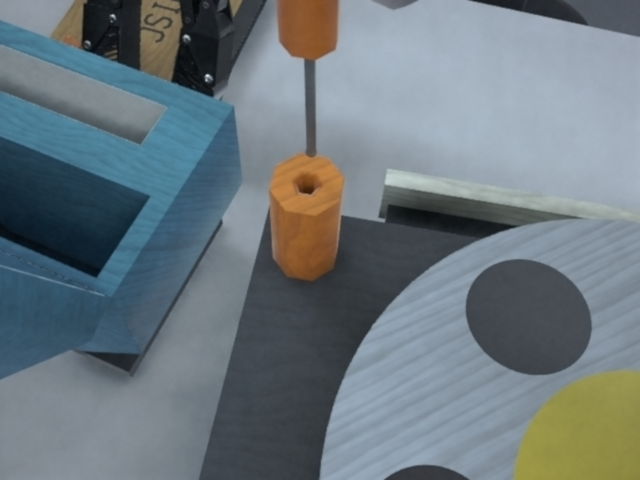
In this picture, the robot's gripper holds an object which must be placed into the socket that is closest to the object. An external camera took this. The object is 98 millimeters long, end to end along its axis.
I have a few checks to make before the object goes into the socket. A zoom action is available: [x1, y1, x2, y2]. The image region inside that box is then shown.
[250, 90, 410, 250]
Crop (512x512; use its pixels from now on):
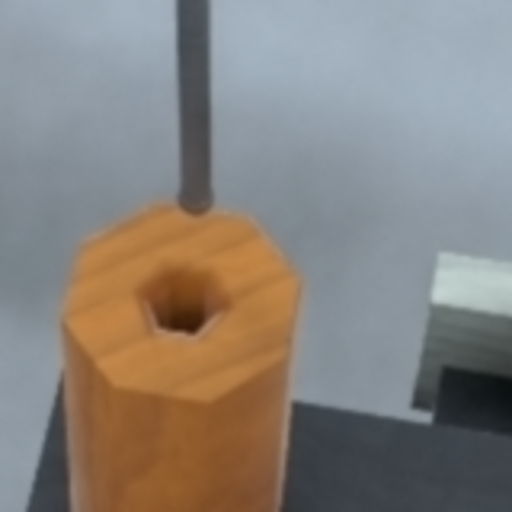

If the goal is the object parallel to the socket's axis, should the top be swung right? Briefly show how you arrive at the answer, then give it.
Bottom at (196, 208)
20 mm back along its center line: (194, 74)
If it were straight, that would be at (200, 72)
The difference has a component of 6.1 px left
At about 11.49 px/mm, that's 6.1 / 11.49 = 0.5 mm
Its top leans asin(0.5 / 20) = 1° that way, so its bottom points right
Final answer: yes

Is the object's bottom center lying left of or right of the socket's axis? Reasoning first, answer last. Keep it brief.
Bottom at (196, 208), socket at (182, 298)
Gap along the axis ≈ 6.5 mm
Pushed straight in, it lands at (195, 248)
Its miss has a component of 11.4 px right
Scale that way ≈ 10.37 px/mm
Offset = 11.4 / 10.37 = 1.1 mm
Final answer: right

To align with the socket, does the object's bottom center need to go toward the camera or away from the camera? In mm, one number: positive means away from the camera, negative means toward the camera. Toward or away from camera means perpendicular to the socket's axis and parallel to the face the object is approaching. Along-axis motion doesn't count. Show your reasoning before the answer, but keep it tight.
Bottom at (196, 208), socket at (182, 298)
Gap along the axis ≈ 6.5 mm
Pushed straight in, it lands at (195, 248)
Its miss has a component of 50.5 px away from the camera
Scale that way ≈ 8.58 px/mm
Offset = 50.5 / 8.58 = 5.9 mm
Final answer: -5.9

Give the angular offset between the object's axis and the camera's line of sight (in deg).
36
